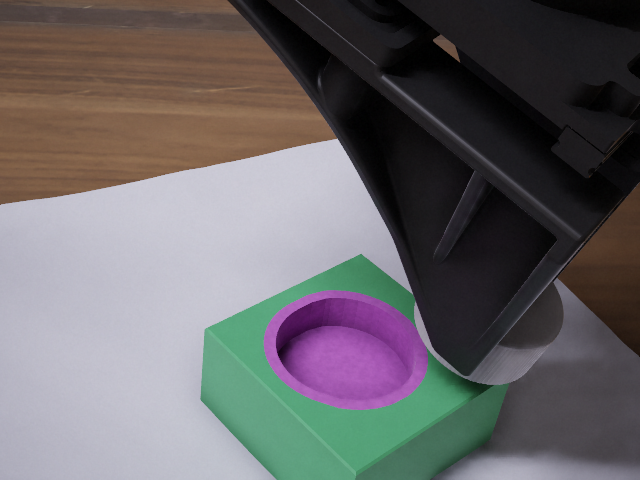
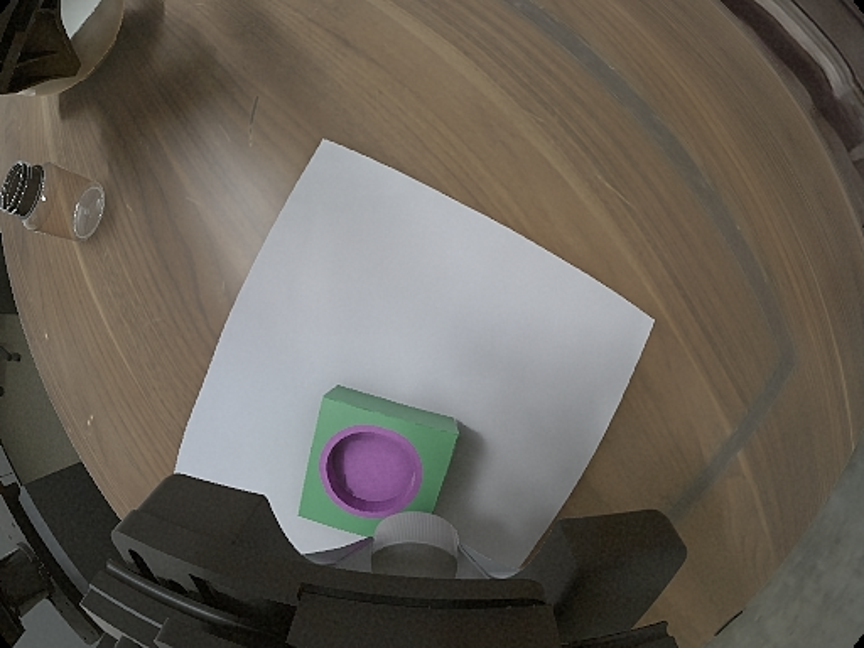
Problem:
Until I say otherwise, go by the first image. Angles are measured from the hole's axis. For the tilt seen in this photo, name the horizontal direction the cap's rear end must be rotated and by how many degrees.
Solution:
Left, 14°
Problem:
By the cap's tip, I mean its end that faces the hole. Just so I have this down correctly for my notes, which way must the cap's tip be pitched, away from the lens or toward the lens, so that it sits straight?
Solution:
Toward
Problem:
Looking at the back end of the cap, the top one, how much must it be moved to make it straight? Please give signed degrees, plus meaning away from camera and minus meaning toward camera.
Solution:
+8°
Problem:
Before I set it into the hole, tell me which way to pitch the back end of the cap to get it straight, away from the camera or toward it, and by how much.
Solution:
Away from the camera by 8°
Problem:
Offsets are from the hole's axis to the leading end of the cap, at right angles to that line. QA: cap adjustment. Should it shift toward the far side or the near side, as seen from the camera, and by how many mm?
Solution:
Near side, 10.1 mm
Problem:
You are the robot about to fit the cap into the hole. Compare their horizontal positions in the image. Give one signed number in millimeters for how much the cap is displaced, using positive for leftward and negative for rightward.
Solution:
-34.4 mm
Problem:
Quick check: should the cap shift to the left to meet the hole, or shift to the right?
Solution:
It should shift to the left.
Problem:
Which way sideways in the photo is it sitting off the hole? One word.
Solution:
right
